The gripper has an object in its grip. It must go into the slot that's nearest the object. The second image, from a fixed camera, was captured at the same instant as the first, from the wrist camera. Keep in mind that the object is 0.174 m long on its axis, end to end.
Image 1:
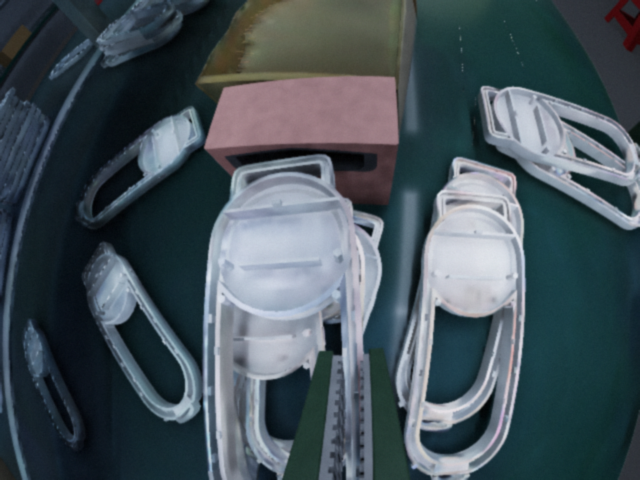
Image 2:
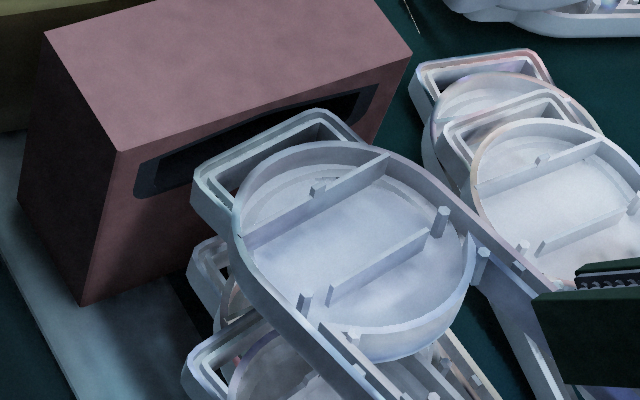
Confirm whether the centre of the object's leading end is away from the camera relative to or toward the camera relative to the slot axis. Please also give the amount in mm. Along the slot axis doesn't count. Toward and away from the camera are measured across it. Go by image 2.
toward, 6.2 mm
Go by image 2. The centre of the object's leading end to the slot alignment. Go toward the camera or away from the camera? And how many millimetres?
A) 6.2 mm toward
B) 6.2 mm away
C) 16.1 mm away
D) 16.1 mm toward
B
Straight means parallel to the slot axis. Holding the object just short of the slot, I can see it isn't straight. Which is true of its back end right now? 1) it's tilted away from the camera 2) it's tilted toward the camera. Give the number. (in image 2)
2
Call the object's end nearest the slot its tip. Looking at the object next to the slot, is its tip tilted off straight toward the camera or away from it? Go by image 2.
Its tip is tilted off away from the camera.
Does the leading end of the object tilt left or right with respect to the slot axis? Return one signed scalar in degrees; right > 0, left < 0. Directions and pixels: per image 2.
-10.8
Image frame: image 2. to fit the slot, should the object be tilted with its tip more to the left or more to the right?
right
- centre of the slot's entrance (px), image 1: (298, 160)
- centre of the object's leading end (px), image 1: (283, 165)
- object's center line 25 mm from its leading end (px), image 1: (281, 211)
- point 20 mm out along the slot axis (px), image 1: (293, 196)
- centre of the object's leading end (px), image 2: (252, 149)
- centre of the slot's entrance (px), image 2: (259, 136)
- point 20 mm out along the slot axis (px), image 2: (296, 192)
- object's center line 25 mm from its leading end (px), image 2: (313, 208)
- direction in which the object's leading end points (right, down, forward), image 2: [-0.66, -0.63, 0.42]
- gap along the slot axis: 5.0 mm
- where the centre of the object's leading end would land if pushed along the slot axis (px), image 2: (243, 135)
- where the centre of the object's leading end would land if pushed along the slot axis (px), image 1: (284, 156)
